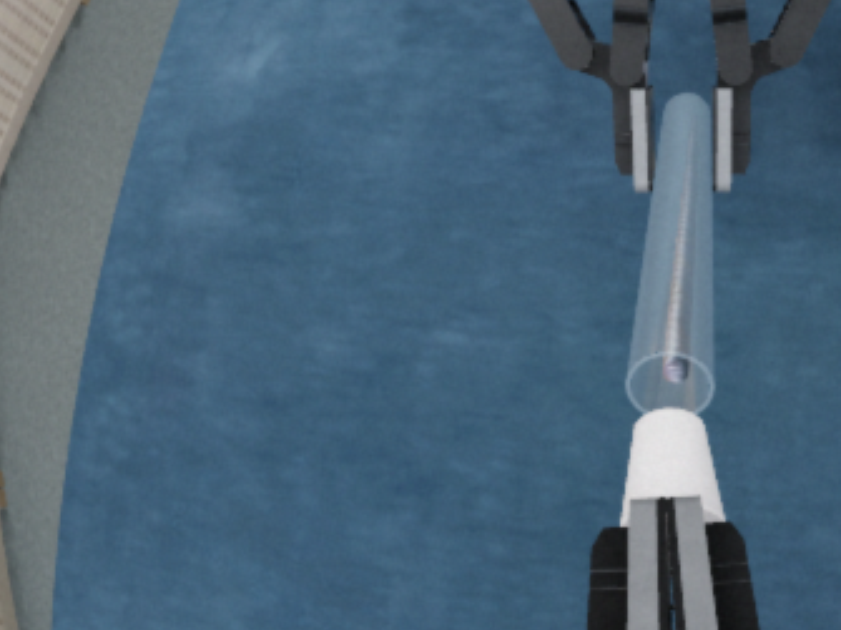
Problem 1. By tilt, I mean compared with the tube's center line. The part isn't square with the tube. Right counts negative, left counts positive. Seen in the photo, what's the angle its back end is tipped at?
-4°

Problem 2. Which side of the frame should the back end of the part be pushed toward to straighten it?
Left

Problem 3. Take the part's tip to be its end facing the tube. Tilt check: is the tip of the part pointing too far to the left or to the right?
left

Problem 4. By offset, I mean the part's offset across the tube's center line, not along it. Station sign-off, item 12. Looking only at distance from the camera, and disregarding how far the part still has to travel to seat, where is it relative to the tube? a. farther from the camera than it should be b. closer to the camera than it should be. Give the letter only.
b

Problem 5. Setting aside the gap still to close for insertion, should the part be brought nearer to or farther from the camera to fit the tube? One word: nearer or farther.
farther

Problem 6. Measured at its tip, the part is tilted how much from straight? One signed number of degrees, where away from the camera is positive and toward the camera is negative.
-14°

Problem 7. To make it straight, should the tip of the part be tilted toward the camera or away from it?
The tip should be tilted 14° away from the camera.

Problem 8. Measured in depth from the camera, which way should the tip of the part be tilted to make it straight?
Away from the camera
